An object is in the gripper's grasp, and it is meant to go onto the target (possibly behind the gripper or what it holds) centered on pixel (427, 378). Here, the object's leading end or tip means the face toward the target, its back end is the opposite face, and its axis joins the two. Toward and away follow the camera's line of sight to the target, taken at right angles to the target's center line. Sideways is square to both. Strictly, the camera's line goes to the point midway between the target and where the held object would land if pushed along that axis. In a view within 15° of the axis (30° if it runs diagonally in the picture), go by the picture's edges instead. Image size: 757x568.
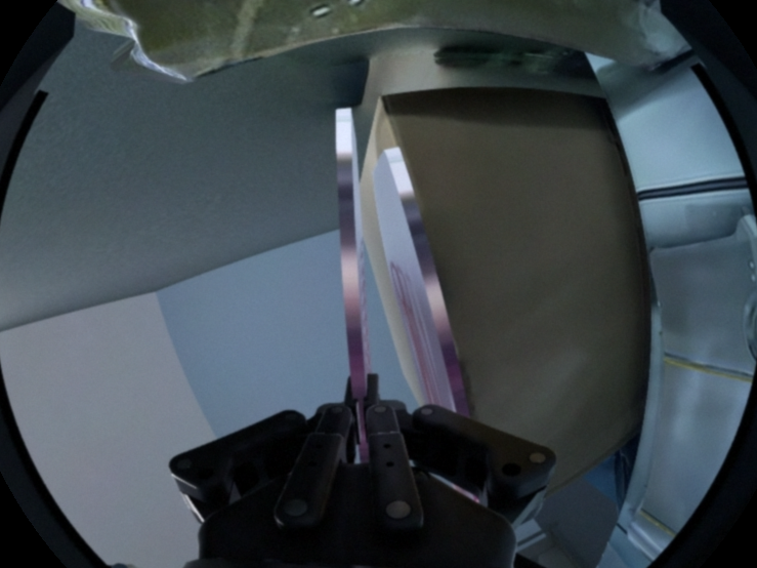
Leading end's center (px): (369, 371)
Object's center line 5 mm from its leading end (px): (361, 372)
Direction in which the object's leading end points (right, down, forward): [1.00, -0.06, 0.03]
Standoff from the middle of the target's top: 3.8 cm
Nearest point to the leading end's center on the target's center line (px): (377, 394)
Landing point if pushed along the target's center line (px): (424, 354)
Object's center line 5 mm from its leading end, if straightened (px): (361, 373)
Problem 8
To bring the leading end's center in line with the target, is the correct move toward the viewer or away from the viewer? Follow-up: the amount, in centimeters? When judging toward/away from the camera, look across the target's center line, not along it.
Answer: Hard to tell from this view: probably between 0.8 cm away and 2.9 cm away. I'd look again from closer, or from another side.
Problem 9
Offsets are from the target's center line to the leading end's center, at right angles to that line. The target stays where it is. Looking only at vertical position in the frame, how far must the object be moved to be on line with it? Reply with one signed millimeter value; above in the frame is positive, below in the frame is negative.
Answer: -17 mm
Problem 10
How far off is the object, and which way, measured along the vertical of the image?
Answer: 17 mm toward the top
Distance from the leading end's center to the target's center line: 2.6 cm
